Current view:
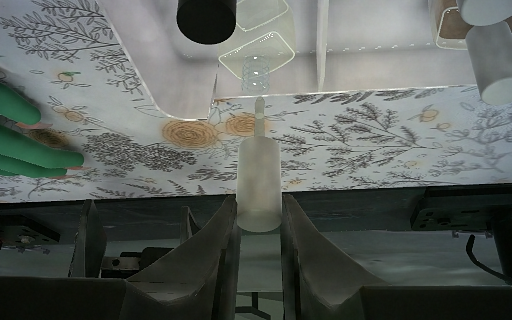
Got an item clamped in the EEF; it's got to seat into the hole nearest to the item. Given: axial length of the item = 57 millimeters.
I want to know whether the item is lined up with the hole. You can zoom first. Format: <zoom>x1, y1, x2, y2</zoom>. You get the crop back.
<zoom>210, 50, 320, 160</zoom>
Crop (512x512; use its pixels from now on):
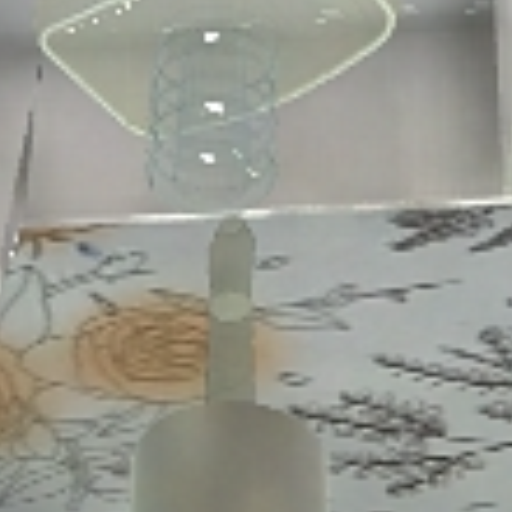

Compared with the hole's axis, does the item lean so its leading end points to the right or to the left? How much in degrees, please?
0°

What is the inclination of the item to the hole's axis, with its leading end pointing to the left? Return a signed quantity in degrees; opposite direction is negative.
0

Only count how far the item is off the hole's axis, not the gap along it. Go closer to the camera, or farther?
Closer.

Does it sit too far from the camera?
Yes.

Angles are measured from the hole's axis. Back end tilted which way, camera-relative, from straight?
Toward the camera.

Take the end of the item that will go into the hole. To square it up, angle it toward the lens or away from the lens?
Toward the lens

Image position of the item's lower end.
(231, 223)

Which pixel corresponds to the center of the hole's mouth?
(211, 182)

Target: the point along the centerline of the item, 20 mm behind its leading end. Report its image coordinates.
(229, 395)

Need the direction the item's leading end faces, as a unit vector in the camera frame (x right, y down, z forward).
[0.01, -0.79, 0.61]

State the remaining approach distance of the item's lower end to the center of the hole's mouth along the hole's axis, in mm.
2.9 mm

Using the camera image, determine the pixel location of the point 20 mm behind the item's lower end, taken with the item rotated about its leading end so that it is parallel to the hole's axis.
(226, 419)

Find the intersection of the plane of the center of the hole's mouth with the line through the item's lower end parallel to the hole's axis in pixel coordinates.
(232, 197)

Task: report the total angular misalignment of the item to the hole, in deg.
9
